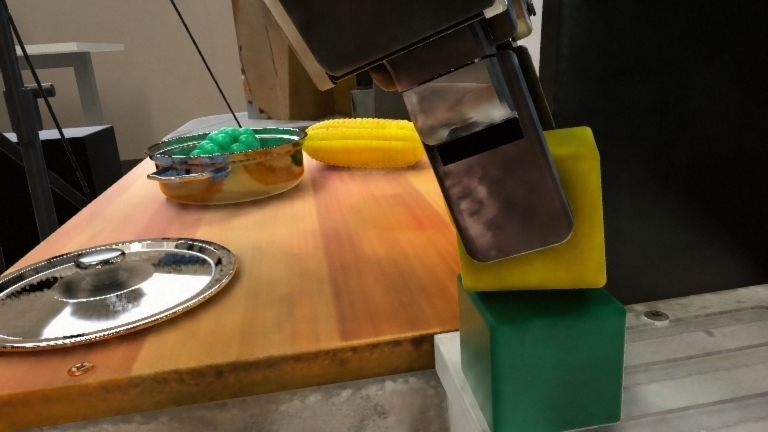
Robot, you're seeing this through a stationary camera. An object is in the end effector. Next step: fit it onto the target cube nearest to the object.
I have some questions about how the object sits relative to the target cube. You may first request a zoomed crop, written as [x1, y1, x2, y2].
[350, 112, 670, 432]
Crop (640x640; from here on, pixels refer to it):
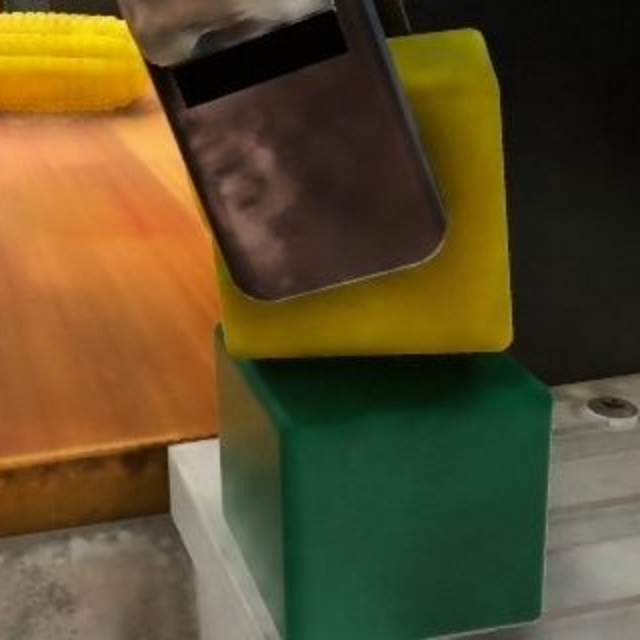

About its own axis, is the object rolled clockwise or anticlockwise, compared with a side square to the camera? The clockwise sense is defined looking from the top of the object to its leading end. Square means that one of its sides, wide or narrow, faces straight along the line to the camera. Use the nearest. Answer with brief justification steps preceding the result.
Across its leading end, its midline runs from (242, 312) to (505, 301)
Square to the camera, that would run from (241, 316) to (504, 297)
So it's rolled about 5° clockwise
=> Clockwise

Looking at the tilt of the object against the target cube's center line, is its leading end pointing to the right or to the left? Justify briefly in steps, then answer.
Leading end at (369, 307)
10 mm back along its center line: (361, 226)
If it were straight, that would be at (370, 226)
The difference has a component of 9.4 px to the left
At about 9.0 px/mm, that's 9.4 / 9.0 = 1.0 mm
Its top leans asin(1.0 / 10) = 6° that way, so its leading end points to the right
=> Right

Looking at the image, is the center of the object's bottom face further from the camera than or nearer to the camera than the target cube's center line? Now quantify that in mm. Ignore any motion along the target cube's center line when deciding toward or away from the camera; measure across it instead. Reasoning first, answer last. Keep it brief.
Leading end at (369, 307), target cube at (369, 347)
Gap along the axis ≈ 2.9 mm
Pushed straight on, it lands at (368, 329)
Its miss has a component of 17.7 px further from the camera
Scale that way ≈ 3.52 px/mm
Offset = 17.7 / 3.52 = 5.0 mm
=> Further, 5.0 mm

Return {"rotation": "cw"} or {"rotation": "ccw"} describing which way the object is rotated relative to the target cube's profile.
{"rotation": "cw"}

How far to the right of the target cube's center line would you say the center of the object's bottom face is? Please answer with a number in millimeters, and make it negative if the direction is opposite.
-0.1

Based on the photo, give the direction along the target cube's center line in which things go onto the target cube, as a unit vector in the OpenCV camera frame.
[0.06, 0.95, 0.30]

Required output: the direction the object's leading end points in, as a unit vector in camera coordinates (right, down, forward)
[0.17, 0.95, 0.27]

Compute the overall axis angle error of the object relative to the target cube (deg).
6 deg
